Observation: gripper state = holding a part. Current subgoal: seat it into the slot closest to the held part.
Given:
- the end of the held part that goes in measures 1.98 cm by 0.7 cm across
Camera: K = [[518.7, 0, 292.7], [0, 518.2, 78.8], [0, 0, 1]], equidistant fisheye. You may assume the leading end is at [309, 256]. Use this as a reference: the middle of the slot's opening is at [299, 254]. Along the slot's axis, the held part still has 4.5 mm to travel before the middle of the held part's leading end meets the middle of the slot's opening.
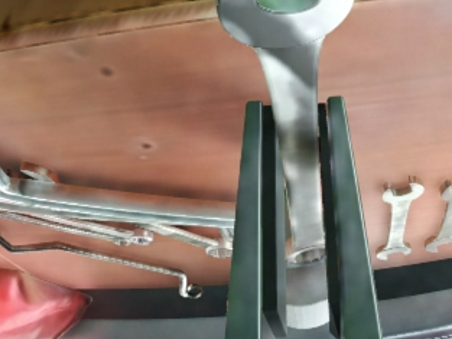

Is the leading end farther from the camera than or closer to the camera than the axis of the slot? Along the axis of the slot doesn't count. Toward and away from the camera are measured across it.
closer
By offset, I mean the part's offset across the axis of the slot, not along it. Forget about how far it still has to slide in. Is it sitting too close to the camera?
Yes
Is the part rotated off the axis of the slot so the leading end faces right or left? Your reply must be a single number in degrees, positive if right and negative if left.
0
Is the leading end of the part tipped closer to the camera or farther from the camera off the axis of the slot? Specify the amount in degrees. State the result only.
1° closer
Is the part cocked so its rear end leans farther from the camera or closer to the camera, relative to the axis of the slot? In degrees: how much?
1° farther
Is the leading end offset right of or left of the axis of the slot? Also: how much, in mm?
4.0 mm right
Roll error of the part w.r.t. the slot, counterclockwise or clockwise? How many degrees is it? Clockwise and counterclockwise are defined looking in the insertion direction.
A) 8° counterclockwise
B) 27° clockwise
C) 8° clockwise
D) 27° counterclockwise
A
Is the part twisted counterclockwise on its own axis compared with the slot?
yes
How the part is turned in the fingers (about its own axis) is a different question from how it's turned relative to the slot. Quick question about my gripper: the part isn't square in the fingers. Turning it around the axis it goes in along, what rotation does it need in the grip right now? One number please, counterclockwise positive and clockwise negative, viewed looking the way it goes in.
-11°
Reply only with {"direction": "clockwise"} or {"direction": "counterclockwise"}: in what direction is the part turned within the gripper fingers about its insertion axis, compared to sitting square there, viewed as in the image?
{"direction": "counterclockwise"}
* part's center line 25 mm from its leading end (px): [307, 233]
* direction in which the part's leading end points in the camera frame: [0.06, 0.63, 0.77]
